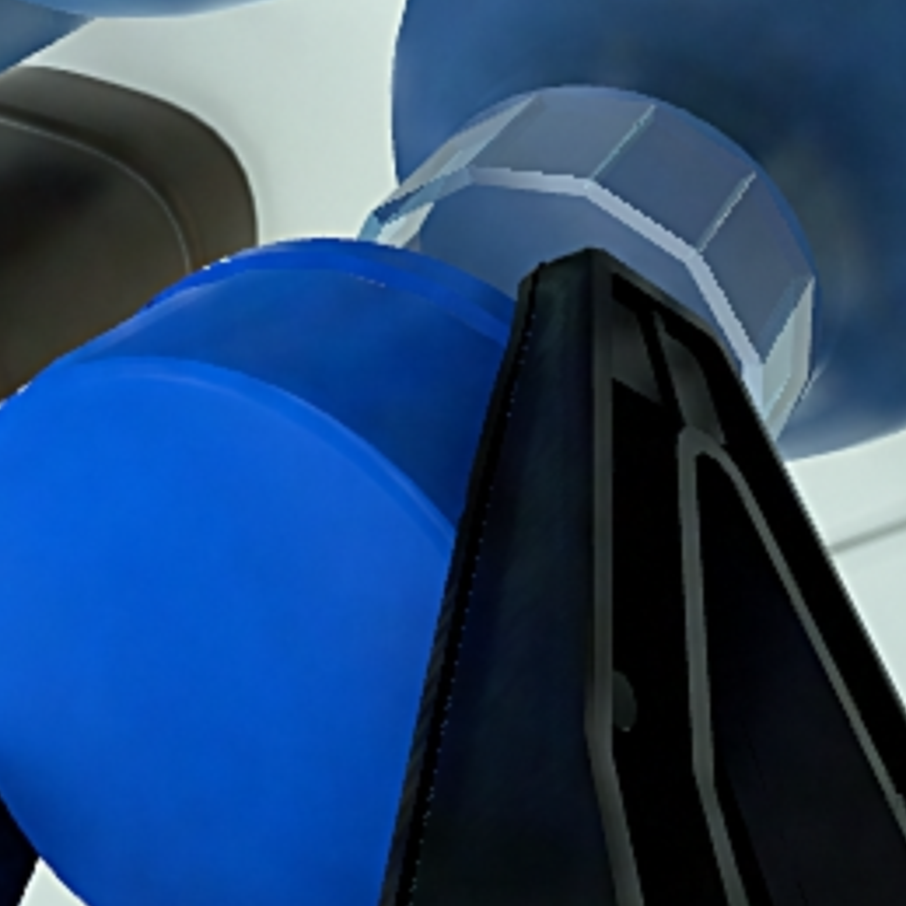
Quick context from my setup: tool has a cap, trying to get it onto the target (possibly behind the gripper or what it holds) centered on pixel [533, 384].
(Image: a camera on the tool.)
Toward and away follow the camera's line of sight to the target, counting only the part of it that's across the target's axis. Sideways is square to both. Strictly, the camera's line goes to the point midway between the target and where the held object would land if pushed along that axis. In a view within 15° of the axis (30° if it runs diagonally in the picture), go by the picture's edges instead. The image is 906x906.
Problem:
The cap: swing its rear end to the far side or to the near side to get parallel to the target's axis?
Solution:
far side
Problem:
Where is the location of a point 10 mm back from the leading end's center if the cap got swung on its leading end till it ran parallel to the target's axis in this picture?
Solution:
(297, 658)
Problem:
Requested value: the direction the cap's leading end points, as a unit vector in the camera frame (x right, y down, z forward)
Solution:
[0.48, -0.34, 0.81]
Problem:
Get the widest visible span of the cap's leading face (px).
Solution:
684
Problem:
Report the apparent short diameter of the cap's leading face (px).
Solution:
535
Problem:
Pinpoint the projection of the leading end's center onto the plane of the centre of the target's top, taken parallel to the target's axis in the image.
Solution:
(536, 354)
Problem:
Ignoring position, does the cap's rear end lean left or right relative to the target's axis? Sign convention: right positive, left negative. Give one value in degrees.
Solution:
-6.7
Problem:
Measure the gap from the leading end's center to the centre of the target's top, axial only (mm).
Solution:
29.7
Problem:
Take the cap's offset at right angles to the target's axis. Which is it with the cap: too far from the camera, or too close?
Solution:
Too close to the camera, 2.4 mm.
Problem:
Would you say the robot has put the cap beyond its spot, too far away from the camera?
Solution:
No
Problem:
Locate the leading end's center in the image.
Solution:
(370, 566)
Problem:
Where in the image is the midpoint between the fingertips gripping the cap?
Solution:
(327, 456)
